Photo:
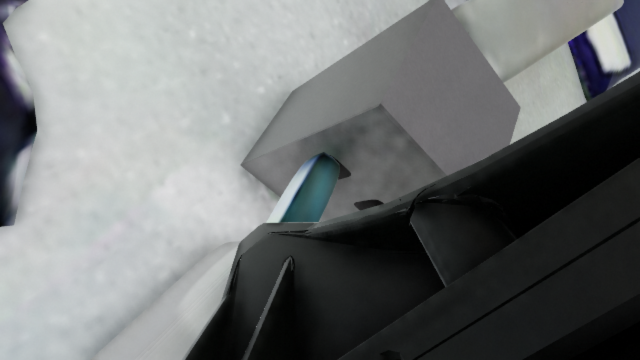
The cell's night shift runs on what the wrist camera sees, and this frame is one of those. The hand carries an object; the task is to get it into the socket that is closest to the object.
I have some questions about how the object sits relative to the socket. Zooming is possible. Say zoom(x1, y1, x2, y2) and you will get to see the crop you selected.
zoom(240, 120, 380, 260)
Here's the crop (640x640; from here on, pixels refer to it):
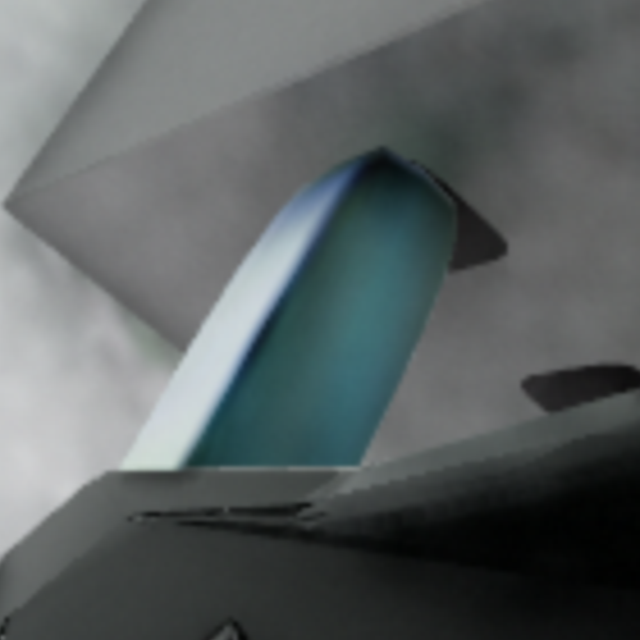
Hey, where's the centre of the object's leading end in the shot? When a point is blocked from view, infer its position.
(394, 177)
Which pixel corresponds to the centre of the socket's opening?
(405, 222)
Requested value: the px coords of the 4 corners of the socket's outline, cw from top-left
(294, 190), (411, 151), (523, 255), (400, 283)
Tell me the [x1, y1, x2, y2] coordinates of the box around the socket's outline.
[294, 151, 523, 283]
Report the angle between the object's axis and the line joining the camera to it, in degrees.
62
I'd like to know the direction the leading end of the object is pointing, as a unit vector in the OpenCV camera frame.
[0.43, -0.80, 0.42]
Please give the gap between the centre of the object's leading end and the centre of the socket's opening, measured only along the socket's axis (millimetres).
1
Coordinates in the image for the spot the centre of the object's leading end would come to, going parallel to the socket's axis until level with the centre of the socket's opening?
(400, 166)
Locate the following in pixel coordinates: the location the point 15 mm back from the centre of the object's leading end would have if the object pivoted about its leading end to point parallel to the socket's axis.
(310, 323)
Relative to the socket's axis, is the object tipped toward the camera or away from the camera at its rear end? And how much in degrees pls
1° away
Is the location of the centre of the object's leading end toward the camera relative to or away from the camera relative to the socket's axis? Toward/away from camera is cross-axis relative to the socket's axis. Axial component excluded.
toward
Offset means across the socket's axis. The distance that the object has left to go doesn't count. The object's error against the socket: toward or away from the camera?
Toward
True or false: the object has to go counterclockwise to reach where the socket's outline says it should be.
False.
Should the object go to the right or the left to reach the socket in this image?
The right
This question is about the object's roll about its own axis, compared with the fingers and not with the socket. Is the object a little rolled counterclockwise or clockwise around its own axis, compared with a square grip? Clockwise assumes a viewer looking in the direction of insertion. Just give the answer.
counterclockwise
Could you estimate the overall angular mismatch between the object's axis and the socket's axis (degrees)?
2
